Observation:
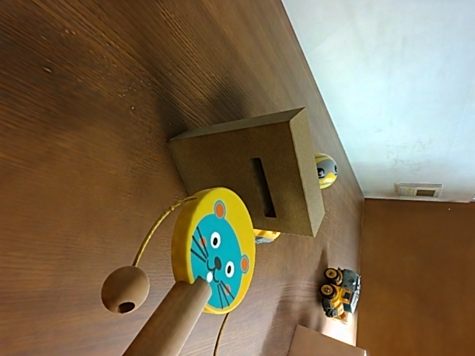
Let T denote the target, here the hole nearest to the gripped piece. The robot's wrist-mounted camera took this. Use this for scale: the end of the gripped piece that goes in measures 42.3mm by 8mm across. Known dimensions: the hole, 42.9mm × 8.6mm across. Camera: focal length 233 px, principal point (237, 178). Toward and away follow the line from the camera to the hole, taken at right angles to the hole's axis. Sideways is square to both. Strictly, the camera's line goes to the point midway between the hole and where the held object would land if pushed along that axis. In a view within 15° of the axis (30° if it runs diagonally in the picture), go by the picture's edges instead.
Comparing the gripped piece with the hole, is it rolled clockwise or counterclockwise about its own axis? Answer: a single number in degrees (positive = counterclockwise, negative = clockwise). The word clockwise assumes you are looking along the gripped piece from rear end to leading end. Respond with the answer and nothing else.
5
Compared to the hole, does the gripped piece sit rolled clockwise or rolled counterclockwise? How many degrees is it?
5° counterclockwise
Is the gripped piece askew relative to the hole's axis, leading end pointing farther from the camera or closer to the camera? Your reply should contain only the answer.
Farther
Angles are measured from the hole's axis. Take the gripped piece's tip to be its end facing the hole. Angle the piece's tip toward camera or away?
toward
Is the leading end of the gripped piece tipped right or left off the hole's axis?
Left
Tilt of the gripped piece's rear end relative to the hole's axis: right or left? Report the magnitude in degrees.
5° right
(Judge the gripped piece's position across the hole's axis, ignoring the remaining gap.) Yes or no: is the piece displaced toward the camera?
Yes
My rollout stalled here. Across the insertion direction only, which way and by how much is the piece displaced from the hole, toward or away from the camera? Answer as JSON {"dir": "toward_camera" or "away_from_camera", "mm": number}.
{"dir": "toward_camera", "mm": 3.3}
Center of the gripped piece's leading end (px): (242, 212)
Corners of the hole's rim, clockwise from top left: (247, 158), (260, 157), (276, 217), (265, 216)
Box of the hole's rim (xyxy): [247, 157, 276, 217]
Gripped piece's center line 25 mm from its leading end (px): (221, 245)
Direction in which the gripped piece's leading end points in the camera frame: [0.38, -0.46, 0.80]
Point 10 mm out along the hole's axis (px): (255, 198)
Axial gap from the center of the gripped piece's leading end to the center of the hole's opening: 27.9 mm
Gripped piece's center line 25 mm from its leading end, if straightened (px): (214, 244)
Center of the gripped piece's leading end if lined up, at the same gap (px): (240, 216)
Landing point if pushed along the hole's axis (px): (264, 185)
